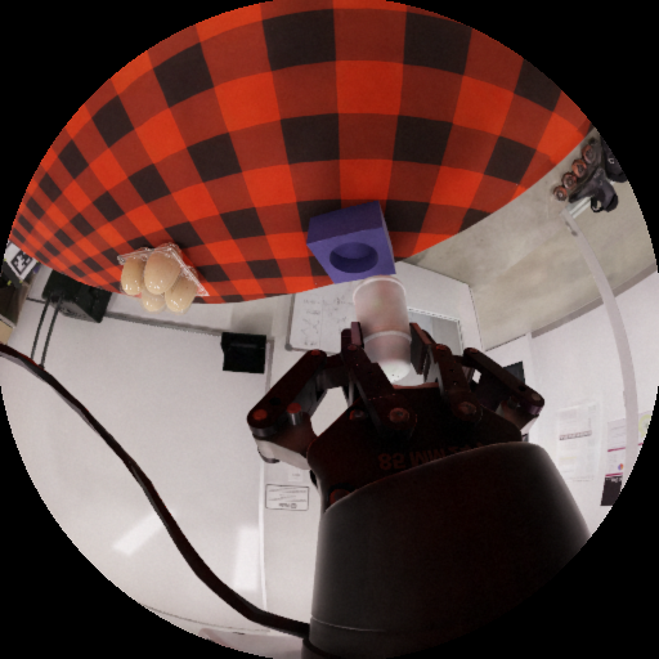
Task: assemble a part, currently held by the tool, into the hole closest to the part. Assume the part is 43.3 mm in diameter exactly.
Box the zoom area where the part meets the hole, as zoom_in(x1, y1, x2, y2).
zoom_in(240, 170, 510, 440)
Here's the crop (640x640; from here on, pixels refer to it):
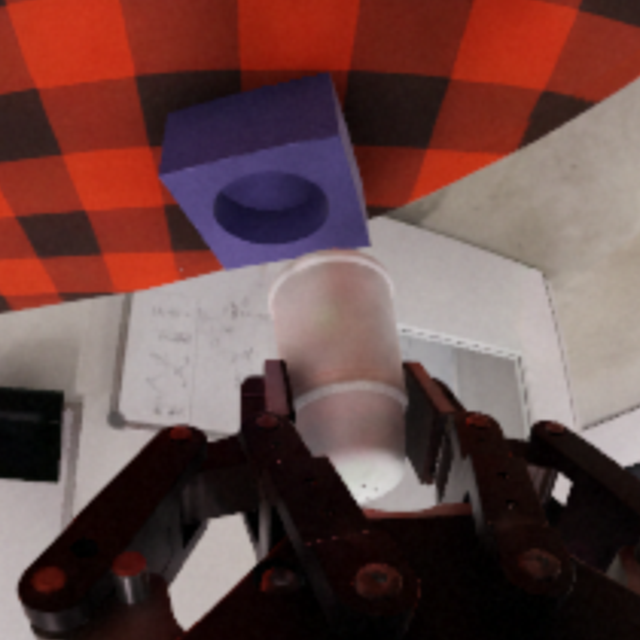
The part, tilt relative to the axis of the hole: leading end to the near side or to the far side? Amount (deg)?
11 deg to the far side
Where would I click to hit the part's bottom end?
[330, 292]
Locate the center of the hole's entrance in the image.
[271, 210]
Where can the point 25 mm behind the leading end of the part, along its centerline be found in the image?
[339, 351]
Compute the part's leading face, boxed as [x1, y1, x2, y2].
[268, 247, 391, 331]
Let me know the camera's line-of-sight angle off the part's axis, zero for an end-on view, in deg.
49
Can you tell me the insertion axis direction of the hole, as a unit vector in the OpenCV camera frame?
[0.04, -0.93, 0.37]
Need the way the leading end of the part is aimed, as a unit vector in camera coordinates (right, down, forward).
[0.02, -0.84, 0.55]
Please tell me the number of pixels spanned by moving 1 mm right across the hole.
2.6
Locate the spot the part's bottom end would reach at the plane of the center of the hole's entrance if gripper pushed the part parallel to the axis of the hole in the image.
[323, 202]
